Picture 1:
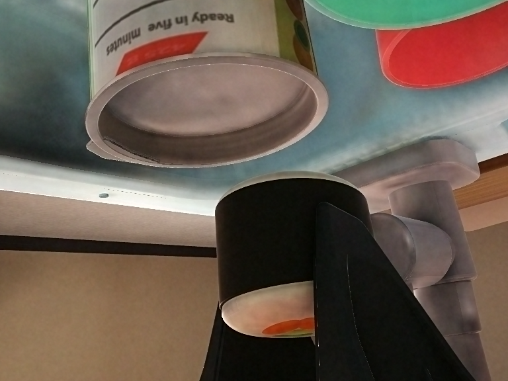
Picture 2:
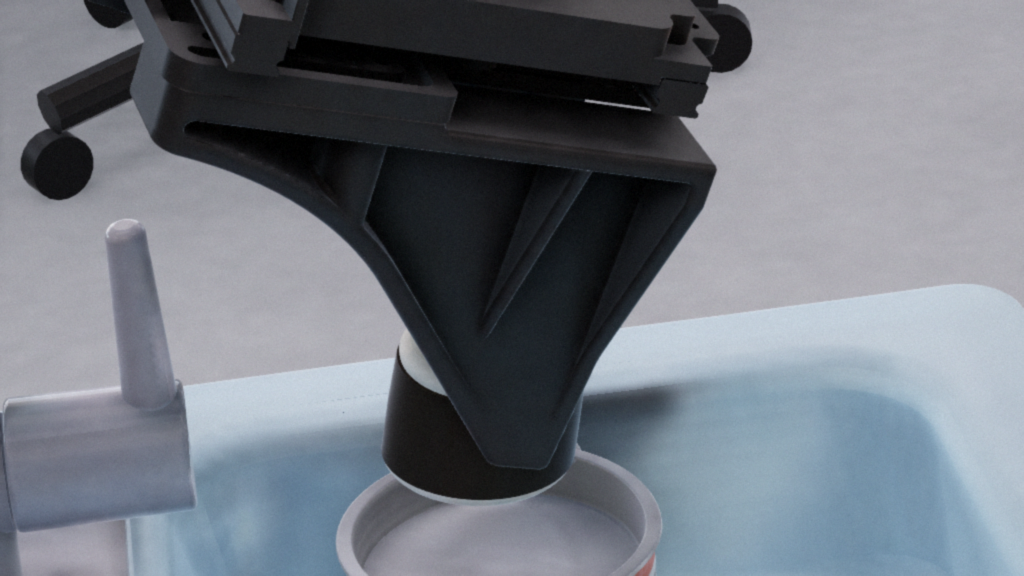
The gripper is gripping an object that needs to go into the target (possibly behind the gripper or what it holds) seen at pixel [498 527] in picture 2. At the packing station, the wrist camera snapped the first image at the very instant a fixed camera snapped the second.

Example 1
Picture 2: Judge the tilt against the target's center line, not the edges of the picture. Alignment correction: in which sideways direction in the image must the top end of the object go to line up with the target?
Left
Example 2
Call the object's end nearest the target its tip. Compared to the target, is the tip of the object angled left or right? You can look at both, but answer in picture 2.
Left.
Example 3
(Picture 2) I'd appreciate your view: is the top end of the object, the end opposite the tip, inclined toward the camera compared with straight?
Yes
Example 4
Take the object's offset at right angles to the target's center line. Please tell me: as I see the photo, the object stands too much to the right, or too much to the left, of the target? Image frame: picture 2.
Too much to the left
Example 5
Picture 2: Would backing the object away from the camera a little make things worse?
No
